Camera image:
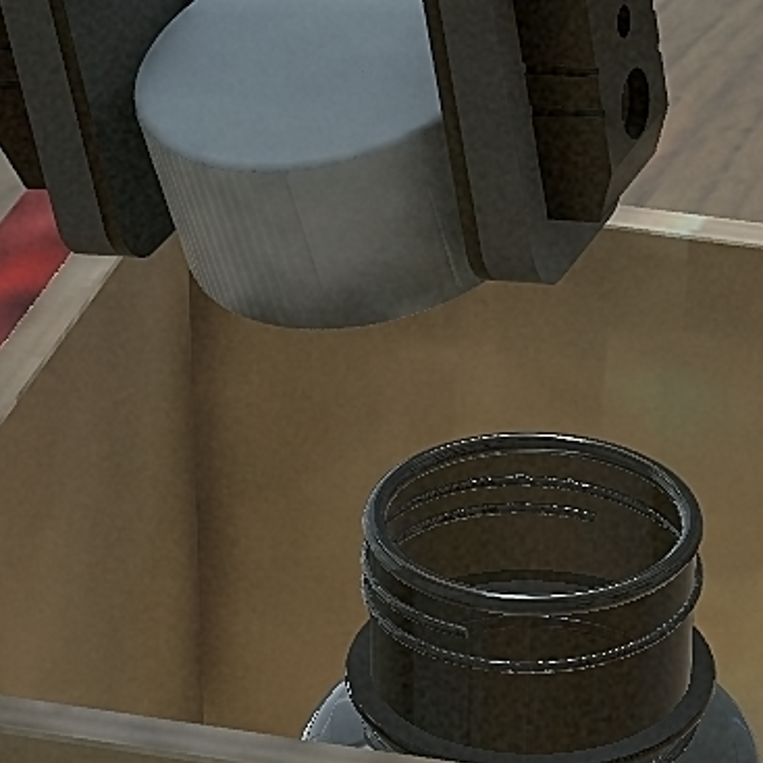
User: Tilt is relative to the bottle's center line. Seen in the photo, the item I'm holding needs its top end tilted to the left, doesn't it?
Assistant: No

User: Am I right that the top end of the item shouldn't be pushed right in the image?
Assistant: No

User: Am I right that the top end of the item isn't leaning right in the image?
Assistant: Yes

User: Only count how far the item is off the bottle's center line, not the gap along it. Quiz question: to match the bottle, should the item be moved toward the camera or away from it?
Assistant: Toward it

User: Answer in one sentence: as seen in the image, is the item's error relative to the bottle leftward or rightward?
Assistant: Its error is leftward.

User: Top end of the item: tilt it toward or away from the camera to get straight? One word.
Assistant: away

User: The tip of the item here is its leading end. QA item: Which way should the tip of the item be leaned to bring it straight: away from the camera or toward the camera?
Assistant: The tip should be leaned 9° toward the camera.

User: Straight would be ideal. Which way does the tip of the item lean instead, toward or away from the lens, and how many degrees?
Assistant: Away from the lens, 9°
